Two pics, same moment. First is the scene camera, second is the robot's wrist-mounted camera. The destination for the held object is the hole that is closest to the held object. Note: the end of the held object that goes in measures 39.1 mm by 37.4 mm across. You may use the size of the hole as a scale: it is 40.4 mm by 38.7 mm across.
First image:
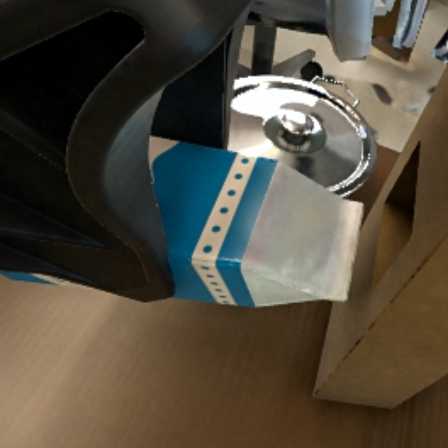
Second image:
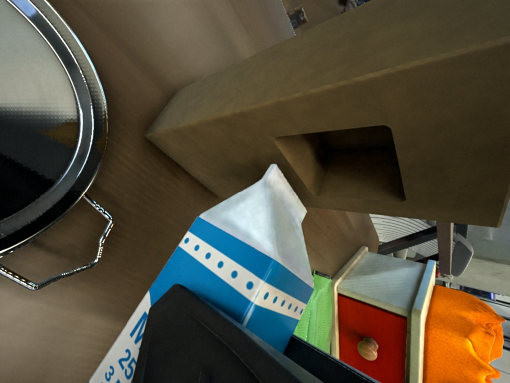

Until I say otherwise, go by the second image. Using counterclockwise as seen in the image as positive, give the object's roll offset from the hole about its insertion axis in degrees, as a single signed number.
-7
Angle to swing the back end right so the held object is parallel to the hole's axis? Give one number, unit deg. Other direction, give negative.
+7
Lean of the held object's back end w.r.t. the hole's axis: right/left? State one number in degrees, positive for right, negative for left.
-7
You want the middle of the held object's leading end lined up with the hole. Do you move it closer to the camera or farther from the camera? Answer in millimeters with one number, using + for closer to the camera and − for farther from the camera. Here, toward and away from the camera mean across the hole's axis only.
+13.6
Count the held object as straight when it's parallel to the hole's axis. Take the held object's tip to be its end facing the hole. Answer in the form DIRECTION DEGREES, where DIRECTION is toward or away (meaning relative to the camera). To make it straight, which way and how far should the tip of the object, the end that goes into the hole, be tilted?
away 6
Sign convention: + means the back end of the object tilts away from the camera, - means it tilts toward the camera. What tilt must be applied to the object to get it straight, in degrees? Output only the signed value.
-6
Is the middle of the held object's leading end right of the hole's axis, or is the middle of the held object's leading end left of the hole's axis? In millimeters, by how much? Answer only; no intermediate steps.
14.4 mm left
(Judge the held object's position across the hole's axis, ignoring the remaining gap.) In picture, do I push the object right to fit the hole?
Yes
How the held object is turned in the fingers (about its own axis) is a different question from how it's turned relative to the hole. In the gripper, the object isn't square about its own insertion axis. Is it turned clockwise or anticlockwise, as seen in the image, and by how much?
clockwise, 7°
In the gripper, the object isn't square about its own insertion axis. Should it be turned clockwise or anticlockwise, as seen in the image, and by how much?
anticlockwise, 7°
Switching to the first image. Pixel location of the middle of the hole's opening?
[395, 216]
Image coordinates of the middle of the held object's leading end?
[356, 249]
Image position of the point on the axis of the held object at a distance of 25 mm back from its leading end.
[283, 238]
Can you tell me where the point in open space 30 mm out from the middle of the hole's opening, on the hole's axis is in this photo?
[304, 189]
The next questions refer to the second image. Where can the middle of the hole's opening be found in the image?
[339, 170]
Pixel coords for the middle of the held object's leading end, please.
[292, 189]
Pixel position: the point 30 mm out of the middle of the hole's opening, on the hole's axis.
[314, 245]
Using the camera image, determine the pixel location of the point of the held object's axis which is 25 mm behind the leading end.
[263, 241]
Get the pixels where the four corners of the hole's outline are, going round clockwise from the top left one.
[271, 137], [389, 121], [407, 202], [312, 195]
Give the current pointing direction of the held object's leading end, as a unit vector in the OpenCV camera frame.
[0.50, -0.83, 0.25]
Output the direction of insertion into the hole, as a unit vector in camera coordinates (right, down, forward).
[0.40, -0.84, 0.38]
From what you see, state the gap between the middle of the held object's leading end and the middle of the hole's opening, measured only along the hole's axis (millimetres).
7.1
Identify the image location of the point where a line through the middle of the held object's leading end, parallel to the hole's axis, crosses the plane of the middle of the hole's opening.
[297, 175]
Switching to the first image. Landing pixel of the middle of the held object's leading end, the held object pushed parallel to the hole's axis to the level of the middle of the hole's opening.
[376, 254]
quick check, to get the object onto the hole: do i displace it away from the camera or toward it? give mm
toward the camera, 13.7 mm
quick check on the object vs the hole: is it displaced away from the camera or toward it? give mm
away from the camera, 13.7 mm
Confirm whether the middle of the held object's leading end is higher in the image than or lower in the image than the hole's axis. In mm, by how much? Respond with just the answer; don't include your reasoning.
14.3 mm lower
